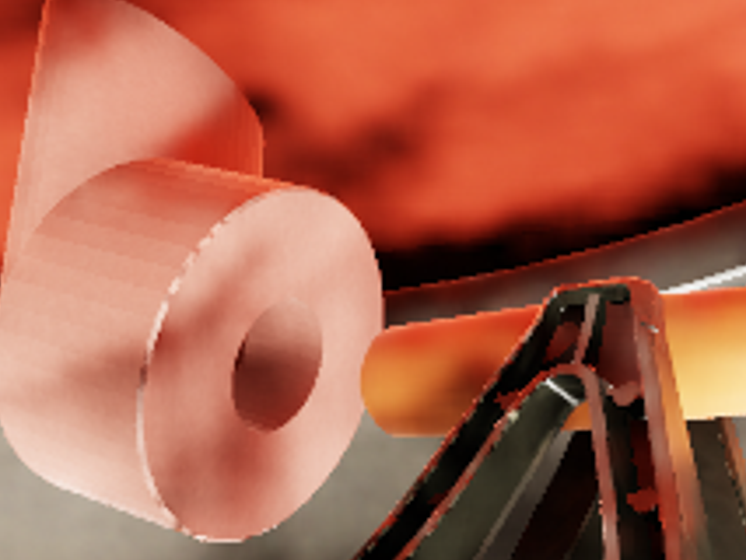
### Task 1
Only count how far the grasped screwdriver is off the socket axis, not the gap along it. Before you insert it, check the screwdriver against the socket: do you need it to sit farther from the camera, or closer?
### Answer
Farther
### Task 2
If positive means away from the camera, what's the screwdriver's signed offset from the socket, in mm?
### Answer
-2 mm
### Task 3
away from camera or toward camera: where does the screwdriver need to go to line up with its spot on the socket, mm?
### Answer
away from camera, 2 mm
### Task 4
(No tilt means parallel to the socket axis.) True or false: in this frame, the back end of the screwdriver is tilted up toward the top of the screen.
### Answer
True
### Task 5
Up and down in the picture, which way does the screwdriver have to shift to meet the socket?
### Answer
Down
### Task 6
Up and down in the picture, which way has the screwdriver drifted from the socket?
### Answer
Up
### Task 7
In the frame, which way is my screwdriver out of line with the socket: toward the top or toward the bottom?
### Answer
top
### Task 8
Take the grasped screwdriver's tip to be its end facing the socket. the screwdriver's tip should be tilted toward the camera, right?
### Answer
yes
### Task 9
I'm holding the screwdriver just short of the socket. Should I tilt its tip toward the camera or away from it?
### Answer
Toward the camera.
